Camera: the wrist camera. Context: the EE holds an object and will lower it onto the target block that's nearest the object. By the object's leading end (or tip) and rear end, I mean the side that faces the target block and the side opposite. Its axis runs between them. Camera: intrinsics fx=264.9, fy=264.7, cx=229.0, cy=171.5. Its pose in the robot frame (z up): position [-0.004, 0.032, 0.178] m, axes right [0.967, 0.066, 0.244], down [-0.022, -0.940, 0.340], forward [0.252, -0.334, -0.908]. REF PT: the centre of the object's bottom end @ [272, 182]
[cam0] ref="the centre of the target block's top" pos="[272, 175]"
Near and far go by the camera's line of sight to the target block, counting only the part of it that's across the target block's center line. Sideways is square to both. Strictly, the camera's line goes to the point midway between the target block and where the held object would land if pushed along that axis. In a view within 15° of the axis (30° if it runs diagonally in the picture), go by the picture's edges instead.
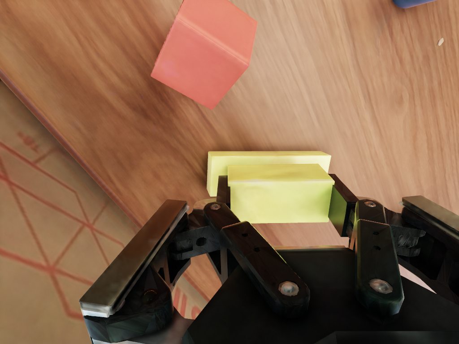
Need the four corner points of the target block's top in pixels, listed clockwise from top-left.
[211, 156], [331, 155], [324, 192], [209, 197]
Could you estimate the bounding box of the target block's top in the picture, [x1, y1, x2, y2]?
[209, 155, 331, 197]
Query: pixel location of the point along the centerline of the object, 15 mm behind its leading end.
[275, 192]
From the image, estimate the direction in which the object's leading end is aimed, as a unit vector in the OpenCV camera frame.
[0.00, -0.39, 0.92]
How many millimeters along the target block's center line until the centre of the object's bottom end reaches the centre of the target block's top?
8.6 mm
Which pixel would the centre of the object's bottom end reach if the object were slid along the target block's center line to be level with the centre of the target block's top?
[267, 178]
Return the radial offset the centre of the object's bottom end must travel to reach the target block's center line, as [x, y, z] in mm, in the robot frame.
[3.9, 1.8, 0.0]
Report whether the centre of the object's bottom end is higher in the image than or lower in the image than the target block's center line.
lower
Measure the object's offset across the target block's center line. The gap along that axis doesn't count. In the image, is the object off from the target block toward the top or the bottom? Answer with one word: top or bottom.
bottom
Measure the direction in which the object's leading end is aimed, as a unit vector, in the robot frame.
[0.24, 0.06, -0.97]
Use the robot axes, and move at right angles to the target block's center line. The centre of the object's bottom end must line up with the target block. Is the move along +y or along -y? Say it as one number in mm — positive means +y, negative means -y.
1.8
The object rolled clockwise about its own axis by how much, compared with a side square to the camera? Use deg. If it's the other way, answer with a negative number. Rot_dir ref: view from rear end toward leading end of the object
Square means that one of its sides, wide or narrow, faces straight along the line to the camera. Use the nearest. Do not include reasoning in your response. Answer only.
20
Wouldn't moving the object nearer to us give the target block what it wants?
No
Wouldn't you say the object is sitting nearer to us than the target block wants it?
Yes
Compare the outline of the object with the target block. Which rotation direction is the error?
Counterclockwise
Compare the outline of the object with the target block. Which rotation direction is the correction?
Clockwise
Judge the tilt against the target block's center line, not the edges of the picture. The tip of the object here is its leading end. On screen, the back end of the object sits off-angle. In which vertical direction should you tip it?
Up
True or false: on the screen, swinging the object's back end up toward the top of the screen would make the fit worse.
False
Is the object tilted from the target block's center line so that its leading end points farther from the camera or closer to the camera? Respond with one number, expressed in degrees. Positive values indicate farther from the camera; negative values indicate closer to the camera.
8
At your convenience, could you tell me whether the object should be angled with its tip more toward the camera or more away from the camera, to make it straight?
Toward
